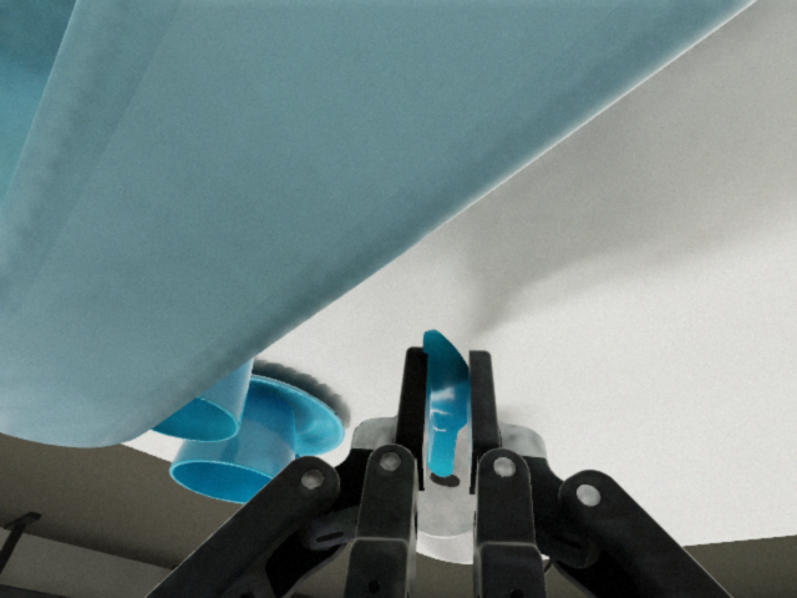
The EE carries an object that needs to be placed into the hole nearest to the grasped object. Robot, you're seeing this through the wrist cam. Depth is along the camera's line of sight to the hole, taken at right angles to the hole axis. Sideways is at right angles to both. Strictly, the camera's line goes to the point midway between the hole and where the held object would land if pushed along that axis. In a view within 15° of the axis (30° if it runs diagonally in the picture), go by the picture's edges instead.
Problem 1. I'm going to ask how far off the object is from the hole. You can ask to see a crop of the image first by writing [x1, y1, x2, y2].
[380, 410, 510, 540]
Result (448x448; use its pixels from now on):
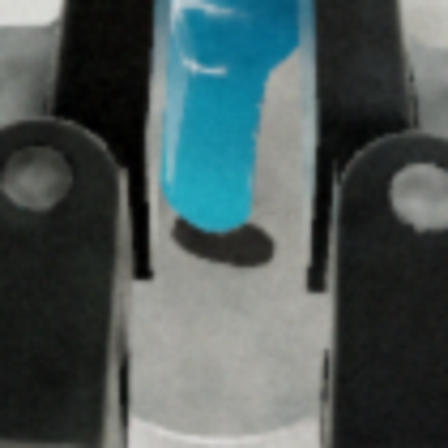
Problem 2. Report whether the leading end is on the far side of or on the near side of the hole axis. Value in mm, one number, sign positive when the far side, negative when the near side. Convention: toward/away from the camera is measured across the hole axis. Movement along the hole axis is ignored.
-3.0
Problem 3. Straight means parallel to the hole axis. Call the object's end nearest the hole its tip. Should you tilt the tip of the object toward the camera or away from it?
toward
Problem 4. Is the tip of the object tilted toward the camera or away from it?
away
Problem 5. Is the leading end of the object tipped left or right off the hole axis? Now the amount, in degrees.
Left, 10°
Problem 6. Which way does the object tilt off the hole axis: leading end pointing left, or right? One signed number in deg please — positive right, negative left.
-10
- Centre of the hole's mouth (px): (222, 239)
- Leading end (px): (205, 222)
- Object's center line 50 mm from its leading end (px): (214, 53)
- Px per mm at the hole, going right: 7.3
